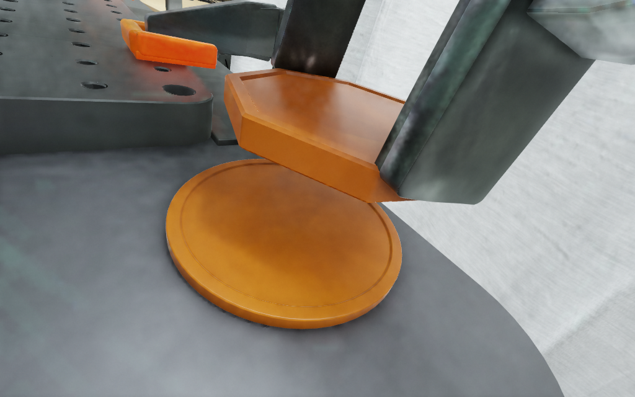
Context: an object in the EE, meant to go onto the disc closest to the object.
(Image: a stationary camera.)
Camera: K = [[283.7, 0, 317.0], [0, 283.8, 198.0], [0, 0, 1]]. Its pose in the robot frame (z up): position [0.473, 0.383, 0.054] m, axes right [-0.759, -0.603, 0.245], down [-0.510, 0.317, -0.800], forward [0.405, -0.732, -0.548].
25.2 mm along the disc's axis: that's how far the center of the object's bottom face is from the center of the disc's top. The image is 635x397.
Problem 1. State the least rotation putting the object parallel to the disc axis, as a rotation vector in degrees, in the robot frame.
[0, -1, 0]
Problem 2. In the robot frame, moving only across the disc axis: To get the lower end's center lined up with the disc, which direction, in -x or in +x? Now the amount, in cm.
+x, 0.29 cm
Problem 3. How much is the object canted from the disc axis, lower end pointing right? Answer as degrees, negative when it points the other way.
1
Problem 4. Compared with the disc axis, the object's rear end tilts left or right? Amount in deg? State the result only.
left, 1°
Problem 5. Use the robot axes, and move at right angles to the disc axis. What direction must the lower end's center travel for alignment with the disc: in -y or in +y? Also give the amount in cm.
+y, 1.24 cm
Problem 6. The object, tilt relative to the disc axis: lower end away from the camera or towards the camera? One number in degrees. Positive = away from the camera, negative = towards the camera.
-1
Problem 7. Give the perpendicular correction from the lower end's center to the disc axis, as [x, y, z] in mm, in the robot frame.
[2.9, 12.4, 0.0]
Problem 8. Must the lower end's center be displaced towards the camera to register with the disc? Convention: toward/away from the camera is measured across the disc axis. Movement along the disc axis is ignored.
yes
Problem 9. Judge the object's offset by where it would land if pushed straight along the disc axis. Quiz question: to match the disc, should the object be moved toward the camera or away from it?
Toward it
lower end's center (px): (349, 132)
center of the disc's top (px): (293, 214)
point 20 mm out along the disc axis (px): (309, 154)
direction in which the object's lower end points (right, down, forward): [-0.24, 0.81, 0.54]
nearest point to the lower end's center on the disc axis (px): (314, 135)
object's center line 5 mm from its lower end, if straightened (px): (355, 114)
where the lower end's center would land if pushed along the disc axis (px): (325, 205)
